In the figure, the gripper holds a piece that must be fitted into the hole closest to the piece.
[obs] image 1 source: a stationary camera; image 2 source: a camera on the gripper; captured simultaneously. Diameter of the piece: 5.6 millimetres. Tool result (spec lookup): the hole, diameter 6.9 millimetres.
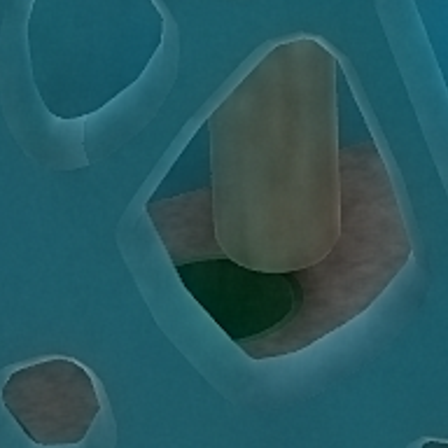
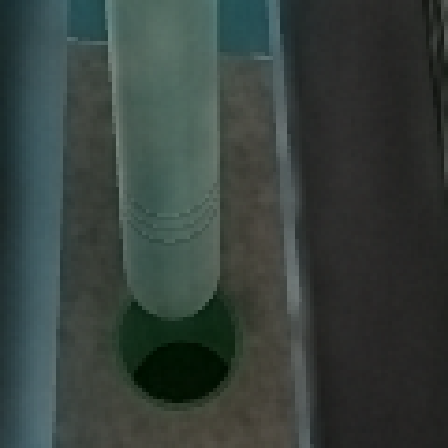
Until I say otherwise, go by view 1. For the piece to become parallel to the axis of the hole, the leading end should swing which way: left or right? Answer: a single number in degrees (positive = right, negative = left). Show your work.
Leading end at (278, 249)
10 mm back along its center line: (270, 53)
If it were straight, that would be at (268, 52)
The difference has a component of 1.8 px right
At about 23.01 px/mm, that's 1.8 / 23.01 = 0.1 mm
Its top leans asin(0.1 / 10) = 1° that way, so its leading end points left
Final answer: 1
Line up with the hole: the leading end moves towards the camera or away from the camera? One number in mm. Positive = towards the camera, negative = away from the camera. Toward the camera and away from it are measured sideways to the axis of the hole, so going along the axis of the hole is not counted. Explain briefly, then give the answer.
View 1: leading end at (278, 249), hole at (215, 300)
View 2: leading end at (172, 273), hole at (177, 340)
Let g be the gap along the axis, d the offset away from view 1's camera, and s the offset to the right in view 1
s ≈ 2.9 mm
In view 1 it looks 2.1 mm out along the axis: 0.85 g + 0.53 d = 2.1
In view 2 it looks 0.1 mm across the axis (right is positive): -0.83 d + 0.56 s = 0.1
Solving: g = 1.3 mm, d = 1.8 mm
Final answer: 1.8
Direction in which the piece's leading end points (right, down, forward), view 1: [0.02, 0.87, 0.48]
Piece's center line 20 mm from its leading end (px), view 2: (168, 182)
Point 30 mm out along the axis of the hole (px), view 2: (163, 205)
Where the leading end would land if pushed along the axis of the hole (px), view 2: (173, 279)
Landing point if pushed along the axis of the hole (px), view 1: (280, 273)
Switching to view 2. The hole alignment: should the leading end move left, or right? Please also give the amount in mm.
0.2 mm right
